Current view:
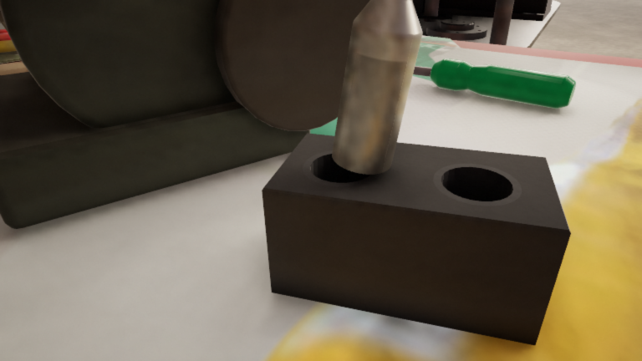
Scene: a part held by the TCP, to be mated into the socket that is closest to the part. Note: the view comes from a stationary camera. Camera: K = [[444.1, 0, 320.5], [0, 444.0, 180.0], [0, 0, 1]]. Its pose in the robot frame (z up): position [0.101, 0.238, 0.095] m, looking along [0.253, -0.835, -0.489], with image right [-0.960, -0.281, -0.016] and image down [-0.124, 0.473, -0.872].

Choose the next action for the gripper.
Tilt the part's tail end 8 degrees left, pivoting on its lower end. Move the part 5 mm left and 1 mm farther from the camera. Then push it straight in.

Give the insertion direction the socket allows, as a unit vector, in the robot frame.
[0.00, 0.00, -1.00]

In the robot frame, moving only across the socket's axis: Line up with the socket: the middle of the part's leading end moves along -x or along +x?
+x

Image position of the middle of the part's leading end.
(361, 160)

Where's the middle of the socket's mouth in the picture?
(341, 166)

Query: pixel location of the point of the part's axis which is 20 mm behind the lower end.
(374, 91)

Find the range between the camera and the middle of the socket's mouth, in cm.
12.7 cm

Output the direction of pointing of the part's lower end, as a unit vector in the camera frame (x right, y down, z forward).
[-0.13, 0.85, 0.51]

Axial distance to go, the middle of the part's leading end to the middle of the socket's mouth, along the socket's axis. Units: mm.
3 mm

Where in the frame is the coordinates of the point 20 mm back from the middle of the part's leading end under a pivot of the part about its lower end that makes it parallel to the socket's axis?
(363, 90)

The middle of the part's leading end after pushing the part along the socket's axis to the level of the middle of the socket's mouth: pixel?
(360, 169)
